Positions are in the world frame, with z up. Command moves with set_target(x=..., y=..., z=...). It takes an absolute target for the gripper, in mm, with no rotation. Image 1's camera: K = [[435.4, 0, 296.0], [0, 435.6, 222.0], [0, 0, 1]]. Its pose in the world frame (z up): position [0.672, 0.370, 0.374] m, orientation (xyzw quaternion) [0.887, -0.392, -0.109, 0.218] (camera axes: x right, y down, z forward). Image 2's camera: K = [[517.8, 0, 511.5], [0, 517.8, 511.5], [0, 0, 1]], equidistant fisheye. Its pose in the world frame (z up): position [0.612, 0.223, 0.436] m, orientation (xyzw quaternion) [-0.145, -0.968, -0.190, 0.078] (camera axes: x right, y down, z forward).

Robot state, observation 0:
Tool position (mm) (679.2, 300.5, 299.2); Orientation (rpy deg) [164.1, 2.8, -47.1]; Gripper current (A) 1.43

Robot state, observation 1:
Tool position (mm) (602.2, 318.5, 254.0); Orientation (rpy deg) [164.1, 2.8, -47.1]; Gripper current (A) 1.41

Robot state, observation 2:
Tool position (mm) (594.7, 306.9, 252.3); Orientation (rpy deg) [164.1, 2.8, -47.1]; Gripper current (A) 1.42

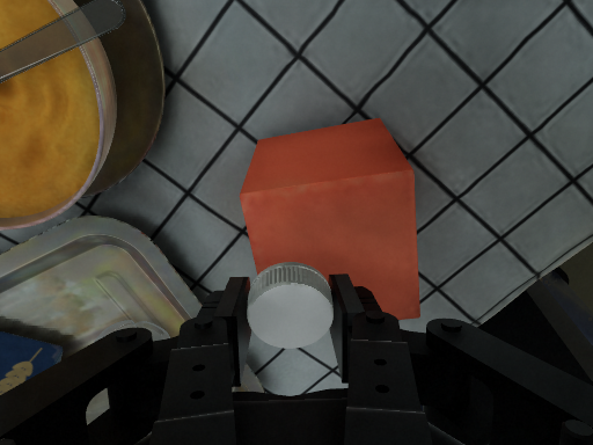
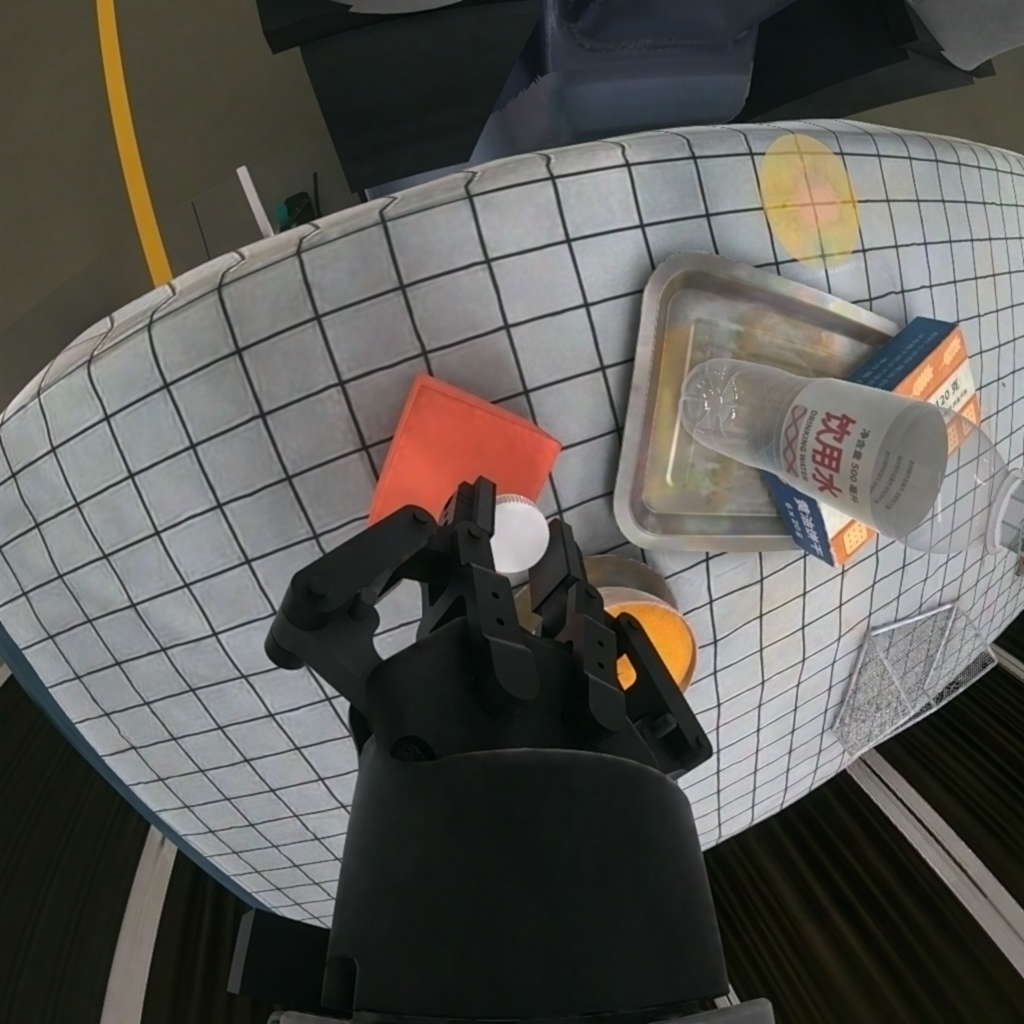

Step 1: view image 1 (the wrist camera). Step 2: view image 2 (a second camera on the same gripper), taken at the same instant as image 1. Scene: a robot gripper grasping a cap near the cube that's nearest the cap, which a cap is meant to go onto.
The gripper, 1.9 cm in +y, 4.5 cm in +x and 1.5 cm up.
set_target(x=639.7, y=325.9, z=267.3)
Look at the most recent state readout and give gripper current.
1.42 A
